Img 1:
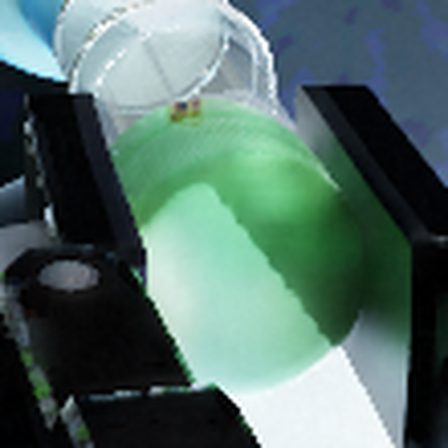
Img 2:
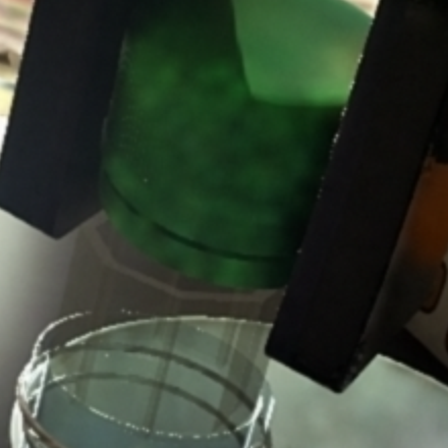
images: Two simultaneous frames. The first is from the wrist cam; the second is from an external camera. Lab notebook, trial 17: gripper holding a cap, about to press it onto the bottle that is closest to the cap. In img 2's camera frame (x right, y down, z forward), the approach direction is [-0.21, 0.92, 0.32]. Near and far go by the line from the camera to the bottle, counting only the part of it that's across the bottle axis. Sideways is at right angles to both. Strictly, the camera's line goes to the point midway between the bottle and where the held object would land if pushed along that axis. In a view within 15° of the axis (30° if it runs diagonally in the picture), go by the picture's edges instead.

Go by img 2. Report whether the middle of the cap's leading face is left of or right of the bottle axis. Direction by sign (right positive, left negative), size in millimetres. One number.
3
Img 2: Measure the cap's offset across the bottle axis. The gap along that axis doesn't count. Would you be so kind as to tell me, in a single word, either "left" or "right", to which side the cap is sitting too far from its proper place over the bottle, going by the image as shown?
right
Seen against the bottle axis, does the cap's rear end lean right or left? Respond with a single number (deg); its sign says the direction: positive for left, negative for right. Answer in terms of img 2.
0.8
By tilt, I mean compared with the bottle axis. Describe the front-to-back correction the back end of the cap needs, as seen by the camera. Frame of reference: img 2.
Leaning away from the camera
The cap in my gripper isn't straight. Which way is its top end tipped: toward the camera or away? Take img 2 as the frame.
Toward the camera.
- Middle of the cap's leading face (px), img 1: [202, 209]
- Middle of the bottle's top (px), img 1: [211, 169]
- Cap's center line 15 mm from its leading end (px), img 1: [234, 265]
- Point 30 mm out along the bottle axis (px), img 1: [300, 342]
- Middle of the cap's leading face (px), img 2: [229, 203]
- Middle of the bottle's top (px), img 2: [186, 249]
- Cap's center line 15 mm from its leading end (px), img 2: [262, 69]
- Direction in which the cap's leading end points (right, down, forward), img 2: [-0.16, 0.84, 0.53]
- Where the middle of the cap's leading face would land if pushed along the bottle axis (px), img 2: [215, 255]
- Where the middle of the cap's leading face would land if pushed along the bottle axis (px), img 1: [189, 181]
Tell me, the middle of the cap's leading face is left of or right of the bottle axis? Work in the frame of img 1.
Left
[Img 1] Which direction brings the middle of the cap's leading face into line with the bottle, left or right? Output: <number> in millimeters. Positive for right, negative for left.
3
